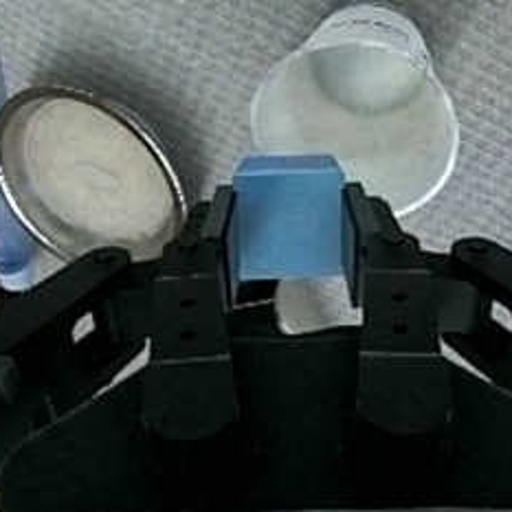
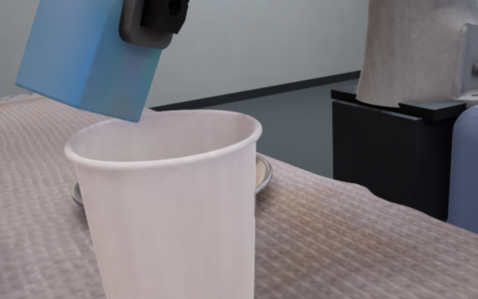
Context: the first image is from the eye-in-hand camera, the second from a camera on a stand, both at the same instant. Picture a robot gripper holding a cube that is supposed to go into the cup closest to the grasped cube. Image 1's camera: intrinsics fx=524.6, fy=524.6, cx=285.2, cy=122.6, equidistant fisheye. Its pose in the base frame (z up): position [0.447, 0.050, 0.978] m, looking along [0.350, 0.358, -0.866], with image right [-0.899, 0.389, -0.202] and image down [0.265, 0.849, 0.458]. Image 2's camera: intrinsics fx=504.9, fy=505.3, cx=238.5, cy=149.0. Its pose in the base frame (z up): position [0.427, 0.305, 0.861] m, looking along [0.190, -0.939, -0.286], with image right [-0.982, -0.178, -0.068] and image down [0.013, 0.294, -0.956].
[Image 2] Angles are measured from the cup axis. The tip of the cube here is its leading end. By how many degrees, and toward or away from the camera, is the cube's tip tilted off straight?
8 degrees, toward the camera.

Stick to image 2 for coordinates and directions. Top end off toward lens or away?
away

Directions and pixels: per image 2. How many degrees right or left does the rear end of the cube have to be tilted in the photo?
25° left.

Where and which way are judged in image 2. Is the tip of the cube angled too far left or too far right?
Too far left

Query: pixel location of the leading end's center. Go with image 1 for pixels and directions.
(289, 198)

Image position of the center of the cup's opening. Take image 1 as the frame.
(352, 138)

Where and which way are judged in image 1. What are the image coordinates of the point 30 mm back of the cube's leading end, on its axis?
(289, 220)

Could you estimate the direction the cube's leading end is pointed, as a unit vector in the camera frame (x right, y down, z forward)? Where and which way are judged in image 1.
[0.00, -0.08, 1.00]

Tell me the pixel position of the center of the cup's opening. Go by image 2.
(161, 134)

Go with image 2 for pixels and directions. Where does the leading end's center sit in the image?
(78, 105)

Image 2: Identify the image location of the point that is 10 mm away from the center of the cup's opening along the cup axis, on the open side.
(158, 108)

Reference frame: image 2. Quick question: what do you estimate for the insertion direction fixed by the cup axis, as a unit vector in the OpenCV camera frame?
[0.07, 0.96, 0.29]

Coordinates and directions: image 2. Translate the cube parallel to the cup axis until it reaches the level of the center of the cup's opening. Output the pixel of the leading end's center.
(84, 143)

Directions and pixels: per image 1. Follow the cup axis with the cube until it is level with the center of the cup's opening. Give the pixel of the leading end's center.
(296, 177)

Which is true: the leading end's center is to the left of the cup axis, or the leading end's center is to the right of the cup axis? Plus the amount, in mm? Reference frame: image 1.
left, 16 mm
